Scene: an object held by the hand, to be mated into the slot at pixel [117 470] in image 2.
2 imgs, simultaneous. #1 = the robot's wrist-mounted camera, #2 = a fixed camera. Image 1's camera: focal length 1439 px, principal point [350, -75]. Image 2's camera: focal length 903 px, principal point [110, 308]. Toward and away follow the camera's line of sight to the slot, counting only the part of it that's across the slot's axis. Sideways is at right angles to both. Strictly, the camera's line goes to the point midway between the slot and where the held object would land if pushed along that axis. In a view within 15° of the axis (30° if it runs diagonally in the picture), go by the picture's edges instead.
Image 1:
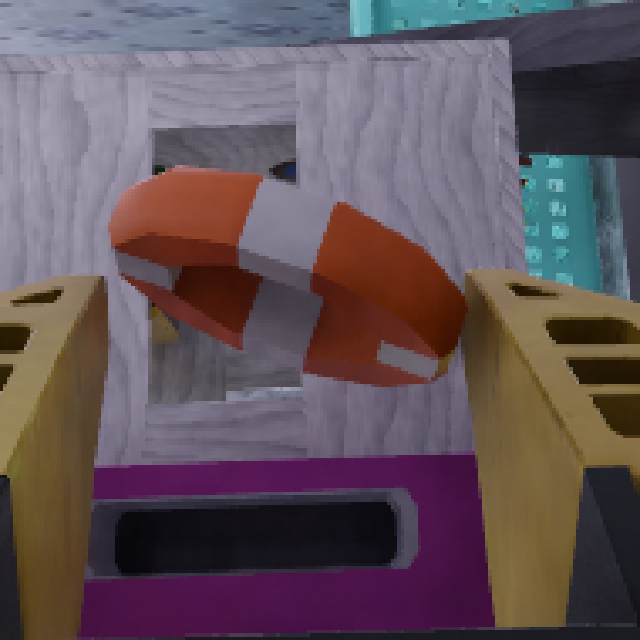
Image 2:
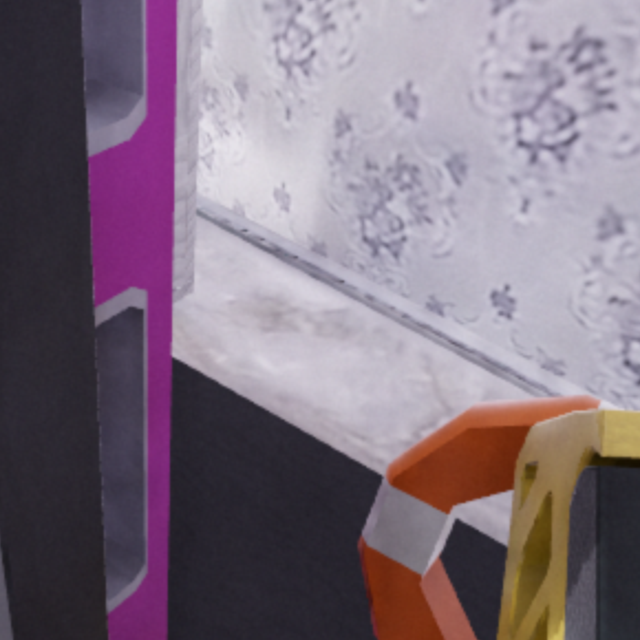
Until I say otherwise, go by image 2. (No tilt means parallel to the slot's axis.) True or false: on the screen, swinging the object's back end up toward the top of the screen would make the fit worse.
True
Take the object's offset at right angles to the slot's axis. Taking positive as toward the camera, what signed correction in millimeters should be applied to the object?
+22 mm
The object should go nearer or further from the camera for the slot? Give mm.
Nearer, 22 mm.
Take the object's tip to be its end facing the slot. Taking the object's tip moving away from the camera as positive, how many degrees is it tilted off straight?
-7°
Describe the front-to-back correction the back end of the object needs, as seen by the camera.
Leaning toward the camera
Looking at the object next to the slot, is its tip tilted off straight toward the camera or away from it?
Its tip is tilted off toward the camera.
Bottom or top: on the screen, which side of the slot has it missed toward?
top
